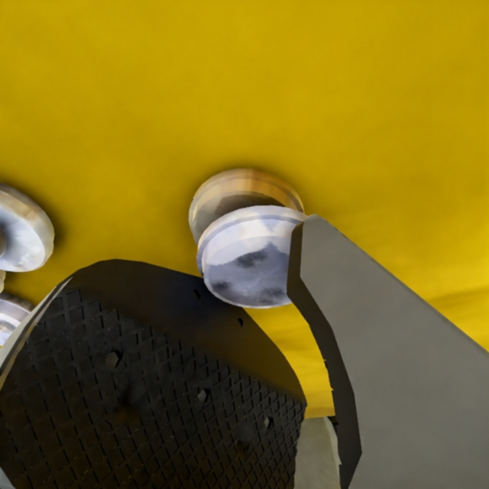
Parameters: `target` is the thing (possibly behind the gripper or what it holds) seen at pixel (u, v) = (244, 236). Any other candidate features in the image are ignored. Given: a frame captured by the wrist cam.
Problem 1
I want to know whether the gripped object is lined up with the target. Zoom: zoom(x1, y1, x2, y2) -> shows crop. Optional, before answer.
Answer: zoom(150, 100, 400, 350)
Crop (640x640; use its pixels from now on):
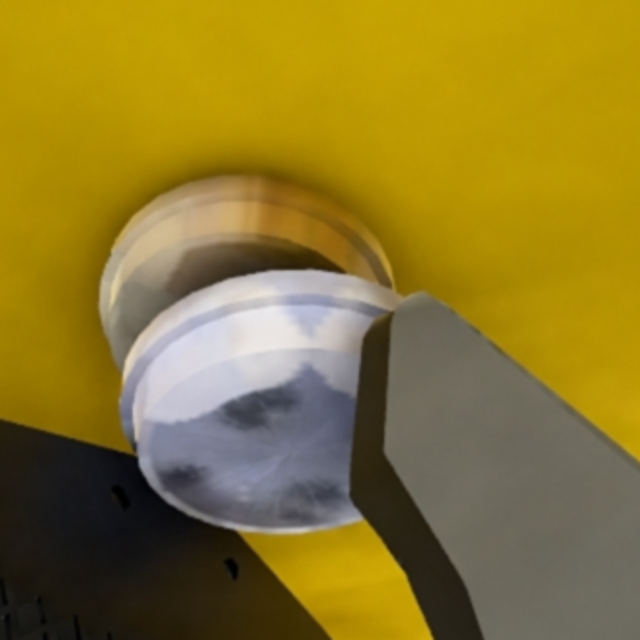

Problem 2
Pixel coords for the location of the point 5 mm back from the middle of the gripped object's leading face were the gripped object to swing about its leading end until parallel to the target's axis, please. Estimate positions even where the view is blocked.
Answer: (282, 433)

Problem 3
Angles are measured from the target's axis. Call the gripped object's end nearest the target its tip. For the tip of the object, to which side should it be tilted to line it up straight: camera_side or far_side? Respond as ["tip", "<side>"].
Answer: ["tip", "far_side"]

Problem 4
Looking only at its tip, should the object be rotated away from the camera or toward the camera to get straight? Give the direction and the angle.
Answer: Away from the camera, 5°

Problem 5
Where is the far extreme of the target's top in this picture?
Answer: (236, 441)

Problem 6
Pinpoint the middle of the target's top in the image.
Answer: (243, 348)

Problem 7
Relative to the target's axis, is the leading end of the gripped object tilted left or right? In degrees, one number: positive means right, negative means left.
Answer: -6

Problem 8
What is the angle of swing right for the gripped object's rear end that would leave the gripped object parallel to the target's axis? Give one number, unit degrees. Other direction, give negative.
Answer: -6

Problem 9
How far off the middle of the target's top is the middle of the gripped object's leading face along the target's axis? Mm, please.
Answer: 5 mm

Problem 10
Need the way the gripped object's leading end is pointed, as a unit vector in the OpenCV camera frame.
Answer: [-0.02, -0.75, 0.67]

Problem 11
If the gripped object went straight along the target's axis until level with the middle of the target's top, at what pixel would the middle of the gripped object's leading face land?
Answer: (288, 348)

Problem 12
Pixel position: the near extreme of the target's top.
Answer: (251, 232)

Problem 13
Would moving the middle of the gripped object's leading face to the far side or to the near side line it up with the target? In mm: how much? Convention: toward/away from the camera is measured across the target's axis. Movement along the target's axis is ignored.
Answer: 0 mm

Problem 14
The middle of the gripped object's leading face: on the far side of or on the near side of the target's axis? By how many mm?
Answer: 0 mm

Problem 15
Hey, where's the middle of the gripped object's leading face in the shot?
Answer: (285, 387)

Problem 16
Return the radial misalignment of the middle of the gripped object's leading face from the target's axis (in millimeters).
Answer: 4 mm
